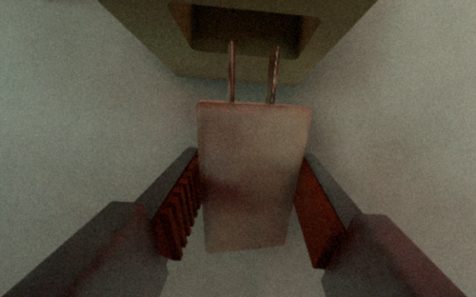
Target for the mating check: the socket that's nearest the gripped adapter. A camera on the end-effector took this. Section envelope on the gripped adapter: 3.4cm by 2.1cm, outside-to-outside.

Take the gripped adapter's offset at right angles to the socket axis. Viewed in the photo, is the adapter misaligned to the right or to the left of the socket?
Right

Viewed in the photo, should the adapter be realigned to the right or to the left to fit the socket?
Left

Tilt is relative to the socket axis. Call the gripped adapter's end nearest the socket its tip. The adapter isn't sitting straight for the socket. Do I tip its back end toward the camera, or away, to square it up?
Toward
